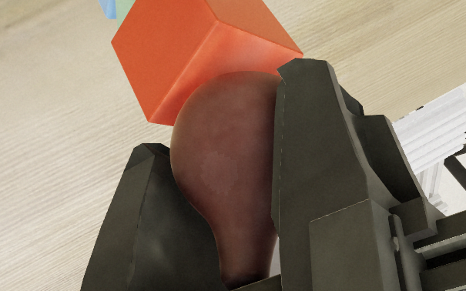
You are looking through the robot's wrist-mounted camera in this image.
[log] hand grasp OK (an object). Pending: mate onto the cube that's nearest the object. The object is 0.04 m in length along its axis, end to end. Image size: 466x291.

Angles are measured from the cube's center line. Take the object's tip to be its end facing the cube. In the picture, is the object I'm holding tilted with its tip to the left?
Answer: No
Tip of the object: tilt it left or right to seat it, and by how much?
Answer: Left by 25°
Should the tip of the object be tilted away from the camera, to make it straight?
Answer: No
